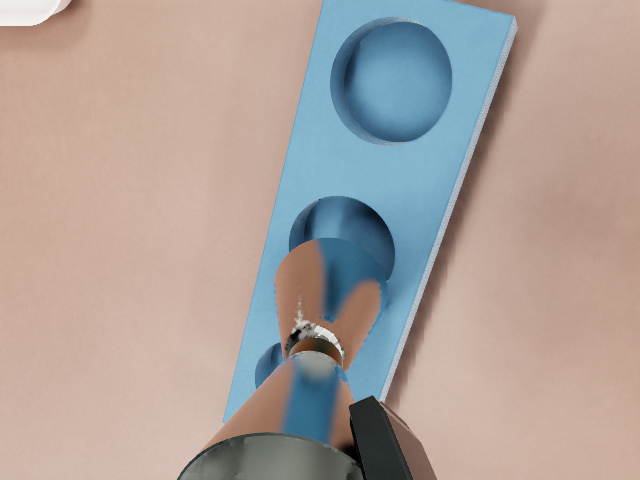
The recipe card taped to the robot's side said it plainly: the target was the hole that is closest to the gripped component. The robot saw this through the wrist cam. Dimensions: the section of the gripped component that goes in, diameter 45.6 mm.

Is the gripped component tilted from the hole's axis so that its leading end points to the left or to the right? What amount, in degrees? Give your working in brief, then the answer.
Leading end at (330, 291)
50 mm back along its center line: (316, 356)
If it were straight, that would be at (277, 342)
The difference has a component of 37.0 px to the right
At about 2.95 px/mm, that's 37.0 / 2.95 = 12.5 mm
Its tail end leans asin(12.5 / 50) = 14° that way, so its leading end points to the left
=> left, 14°
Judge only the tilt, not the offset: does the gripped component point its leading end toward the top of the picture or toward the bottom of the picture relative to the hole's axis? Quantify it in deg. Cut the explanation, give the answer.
up, 4°
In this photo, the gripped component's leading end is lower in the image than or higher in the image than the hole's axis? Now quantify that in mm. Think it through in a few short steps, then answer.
Leading end at (330, 291), hole at (340, 251)
Gap along the axis ≈ 18.9 mm
Pushed straight in, it lands at (344, 276)
Its miss has a component of 25.3 px toward the bottom of the picture
Scale that way ≈ 2.23 px/mm
Offset = 25.3 / 2.23 = 11.3 mm
=> lower, 11.3 mm
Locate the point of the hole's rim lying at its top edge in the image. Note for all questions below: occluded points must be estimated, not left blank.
(340, 195)
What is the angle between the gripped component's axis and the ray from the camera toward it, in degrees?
25°
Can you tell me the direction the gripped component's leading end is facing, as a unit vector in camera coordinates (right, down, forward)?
[0.10, -0.32, 0.94]
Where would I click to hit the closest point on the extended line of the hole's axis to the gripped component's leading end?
(324, 263)
